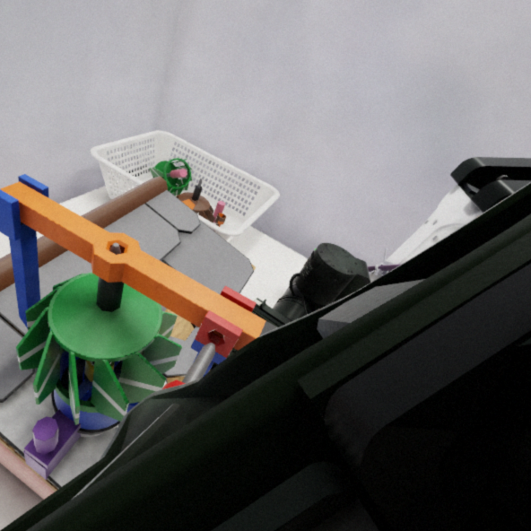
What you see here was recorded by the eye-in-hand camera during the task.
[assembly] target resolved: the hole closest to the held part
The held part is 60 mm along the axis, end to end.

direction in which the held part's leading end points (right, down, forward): [0.36, -0.36, 0.86]
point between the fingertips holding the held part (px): (180, 413)
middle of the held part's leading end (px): (211, 345)
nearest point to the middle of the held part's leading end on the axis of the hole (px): (209, 349)
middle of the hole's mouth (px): (215, 337)
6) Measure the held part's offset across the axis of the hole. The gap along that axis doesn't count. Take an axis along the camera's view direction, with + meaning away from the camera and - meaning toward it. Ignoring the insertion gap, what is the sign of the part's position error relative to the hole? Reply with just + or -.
-
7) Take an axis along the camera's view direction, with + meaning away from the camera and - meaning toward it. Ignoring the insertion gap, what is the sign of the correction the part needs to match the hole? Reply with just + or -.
+
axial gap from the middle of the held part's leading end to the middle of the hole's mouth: 8 mm
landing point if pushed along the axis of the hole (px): (218, 333)
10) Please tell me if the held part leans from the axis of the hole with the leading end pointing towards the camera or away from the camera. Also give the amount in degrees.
away, 11 degrees
